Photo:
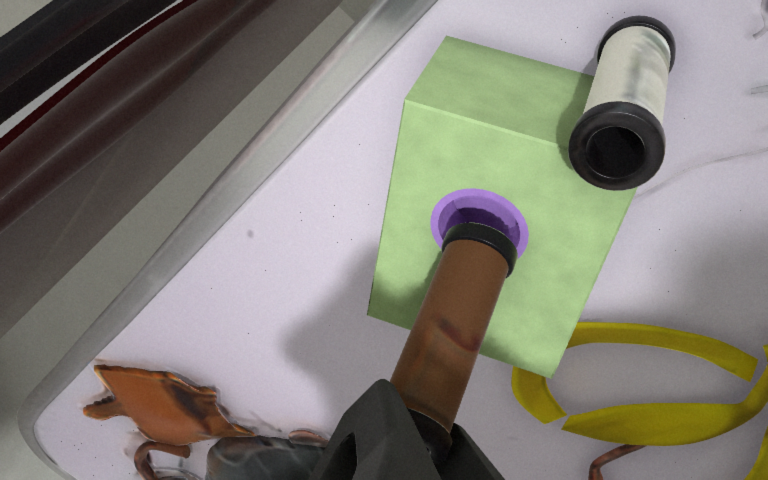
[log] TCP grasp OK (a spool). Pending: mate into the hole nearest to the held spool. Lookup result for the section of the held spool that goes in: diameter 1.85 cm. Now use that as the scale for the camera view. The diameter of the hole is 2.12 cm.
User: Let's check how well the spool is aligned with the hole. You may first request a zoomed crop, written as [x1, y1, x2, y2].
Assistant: [340, 140, 680, 480]
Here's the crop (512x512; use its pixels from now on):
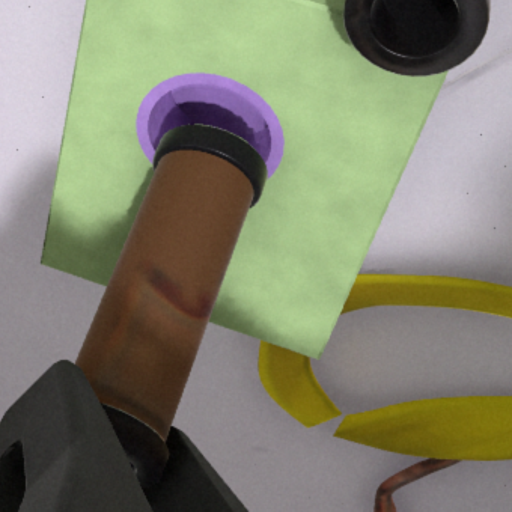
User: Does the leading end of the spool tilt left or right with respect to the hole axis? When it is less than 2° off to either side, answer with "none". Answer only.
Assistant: none
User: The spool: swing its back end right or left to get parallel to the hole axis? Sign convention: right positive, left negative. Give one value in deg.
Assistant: +1
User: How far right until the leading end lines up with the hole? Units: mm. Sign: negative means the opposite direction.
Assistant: -2.1
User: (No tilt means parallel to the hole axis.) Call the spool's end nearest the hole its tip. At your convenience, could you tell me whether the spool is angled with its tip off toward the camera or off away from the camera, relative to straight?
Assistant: Toward
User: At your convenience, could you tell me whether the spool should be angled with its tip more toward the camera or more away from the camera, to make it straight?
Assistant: Away
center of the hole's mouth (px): (208, 136)
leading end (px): (213, 158)
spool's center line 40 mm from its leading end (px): (132, 369)
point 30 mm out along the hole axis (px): (163, 252)
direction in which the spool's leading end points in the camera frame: [0.37, -0.77, 0.52]
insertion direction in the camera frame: [0.32, -0.59, 0.74]
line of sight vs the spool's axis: 56°
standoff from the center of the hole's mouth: 5.3 mm
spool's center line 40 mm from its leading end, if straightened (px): (150, 329)
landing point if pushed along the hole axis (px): (220, 139)
